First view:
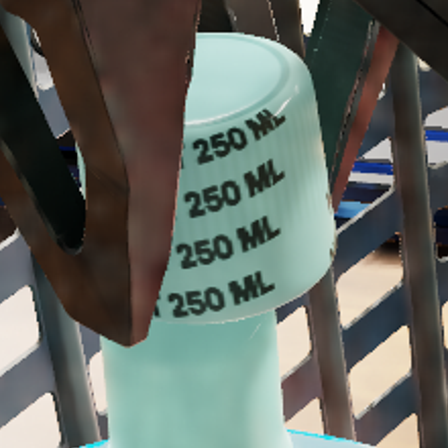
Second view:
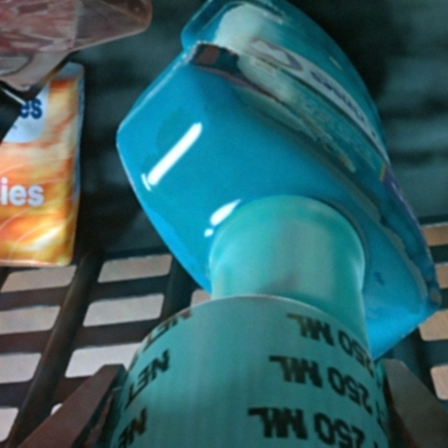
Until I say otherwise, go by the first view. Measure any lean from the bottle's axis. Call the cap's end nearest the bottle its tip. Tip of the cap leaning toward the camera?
Yes

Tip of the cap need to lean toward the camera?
No

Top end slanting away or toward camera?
away

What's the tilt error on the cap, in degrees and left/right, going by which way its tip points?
3° right

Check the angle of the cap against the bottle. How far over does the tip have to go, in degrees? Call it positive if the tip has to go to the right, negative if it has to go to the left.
-3°

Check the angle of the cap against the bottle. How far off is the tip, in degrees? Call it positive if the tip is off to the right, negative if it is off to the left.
+3°

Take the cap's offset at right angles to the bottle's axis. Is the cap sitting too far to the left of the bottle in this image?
No

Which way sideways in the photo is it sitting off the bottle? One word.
right

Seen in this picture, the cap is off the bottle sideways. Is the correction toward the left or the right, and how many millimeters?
Toward the left, 4 mm

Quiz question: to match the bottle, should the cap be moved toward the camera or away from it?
Toward it

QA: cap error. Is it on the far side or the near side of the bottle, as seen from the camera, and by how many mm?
Far side, 2 mm

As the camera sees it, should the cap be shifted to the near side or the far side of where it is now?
the near side
